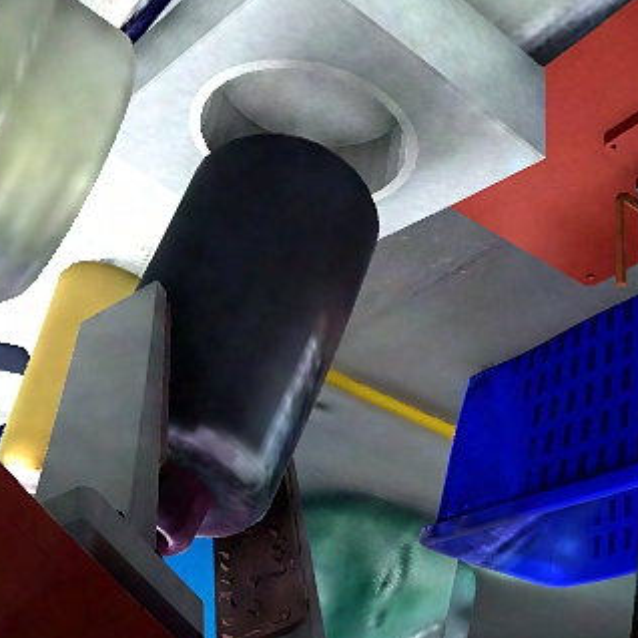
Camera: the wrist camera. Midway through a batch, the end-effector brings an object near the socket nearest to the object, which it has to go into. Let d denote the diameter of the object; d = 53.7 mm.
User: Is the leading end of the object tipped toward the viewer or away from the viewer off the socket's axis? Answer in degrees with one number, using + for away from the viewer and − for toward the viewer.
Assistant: 13.5
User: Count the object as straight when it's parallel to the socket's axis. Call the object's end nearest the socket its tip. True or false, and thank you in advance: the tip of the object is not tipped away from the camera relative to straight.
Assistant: False
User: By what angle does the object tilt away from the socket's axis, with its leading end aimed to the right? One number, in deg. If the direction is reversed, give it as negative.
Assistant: 6.6
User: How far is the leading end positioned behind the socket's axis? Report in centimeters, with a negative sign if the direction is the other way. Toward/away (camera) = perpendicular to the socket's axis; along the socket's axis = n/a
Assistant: 0.67
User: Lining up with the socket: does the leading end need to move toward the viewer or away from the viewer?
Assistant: toward
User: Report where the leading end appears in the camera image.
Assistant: [286, 206]
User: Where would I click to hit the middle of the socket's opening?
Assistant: [302, 141]
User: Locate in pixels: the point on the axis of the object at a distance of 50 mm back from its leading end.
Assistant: [230, 336]
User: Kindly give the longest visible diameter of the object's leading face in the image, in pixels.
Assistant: 184 px
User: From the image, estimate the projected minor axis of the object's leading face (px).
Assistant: 136 px
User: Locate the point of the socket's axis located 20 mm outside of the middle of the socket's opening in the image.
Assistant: [289, 198]
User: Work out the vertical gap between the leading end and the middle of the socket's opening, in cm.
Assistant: 1.83 cm
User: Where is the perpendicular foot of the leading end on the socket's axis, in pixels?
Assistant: [290, 193]
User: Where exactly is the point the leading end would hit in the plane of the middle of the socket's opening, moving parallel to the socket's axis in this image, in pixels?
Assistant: [298, 155]
